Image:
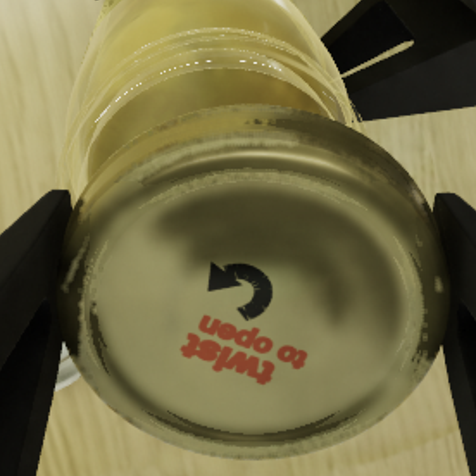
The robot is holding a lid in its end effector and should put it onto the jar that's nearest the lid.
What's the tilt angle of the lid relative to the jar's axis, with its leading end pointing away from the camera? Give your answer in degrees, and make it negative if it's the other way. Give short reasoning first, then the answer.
If it were straight, the lid would be seen about 36° from end-on
It's seen about 42° from end-on
Its tail end leans 42 - 36 = 6° away from the camera, so its leading end points toward the camera
=> -6
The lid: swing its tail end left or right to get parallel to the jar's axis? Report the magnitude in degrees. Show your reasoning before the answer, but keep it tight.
Leading end at [251, 270]
10 mm back along its center line: [252, 325]
If it were straight, that would be at [260, 317]
The difference has a component of 8.7 px left
At about 7.42 px/mm, that's 8.7 / 7.42 = 1.2 mm
Its tail end leans asin(1.2 / 10) = 7° that way, so its leading end points right
=> Right, 7 deg
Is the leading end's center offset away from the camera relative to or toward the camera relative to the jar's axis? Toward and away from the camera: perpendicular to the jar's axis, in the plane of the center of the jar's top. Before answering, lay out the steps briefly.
Leading end at [251, 270], jar at [220, 207]
Gap along the axis ≈ 7.0 mm
Pushed straight on, it lands at [246, 242]
Its miss has a component of 39.3 px away from the camera
Scale that way ≈ 5.8 px/mm
Offset = 39.3 / 5.8 = 6.8 mm
=> Away
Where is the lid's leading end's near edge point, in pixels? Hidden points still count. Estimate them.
[222, 103]
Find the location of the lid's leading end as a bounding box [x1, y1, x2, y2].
[63, 102, 440, 416]
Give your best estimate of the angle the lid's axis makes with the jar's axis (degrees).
9 deg
